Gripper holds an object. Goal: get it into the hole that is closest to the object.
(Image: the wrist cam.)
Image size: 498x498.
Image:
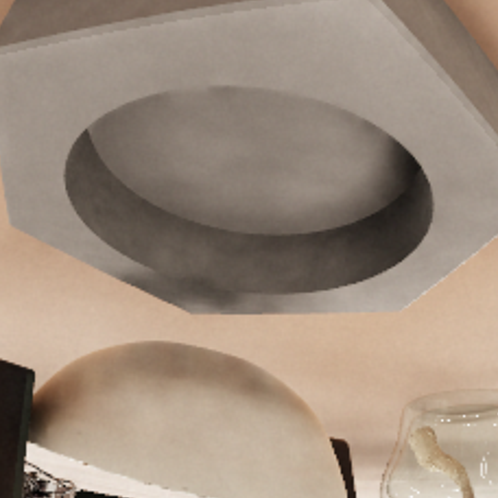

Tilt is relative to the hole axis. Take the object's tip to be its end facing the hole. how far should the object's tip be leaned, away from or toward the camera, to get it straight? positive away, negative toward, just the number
+11°

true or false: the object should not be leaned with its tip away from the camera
false

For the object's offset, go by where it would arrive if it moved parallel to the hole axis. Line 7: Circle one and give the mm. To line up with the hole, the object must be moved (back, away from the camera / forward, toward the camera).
Forward, toward the camera, 27.6 mm

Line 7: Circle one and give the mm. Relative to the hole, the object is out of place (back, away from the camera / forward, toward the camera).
Back, away from the camera, 27.6 mm

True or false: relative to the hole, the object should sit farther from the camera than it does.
False

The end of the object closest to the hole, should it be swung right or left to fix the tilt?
It should be swung left.

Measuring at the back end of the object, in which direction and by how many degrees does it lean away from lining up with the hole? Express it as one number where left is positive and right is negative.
+5°

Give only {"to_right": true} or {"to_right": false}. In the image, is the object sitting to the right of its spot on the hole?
{"to_right": false}

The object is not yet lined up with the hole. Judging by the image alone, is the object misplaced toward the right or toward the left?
Toward the left

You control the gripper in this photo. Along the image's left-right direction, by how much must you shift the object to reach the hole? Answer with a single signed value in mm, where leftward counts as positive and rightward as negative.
-4.2 mm
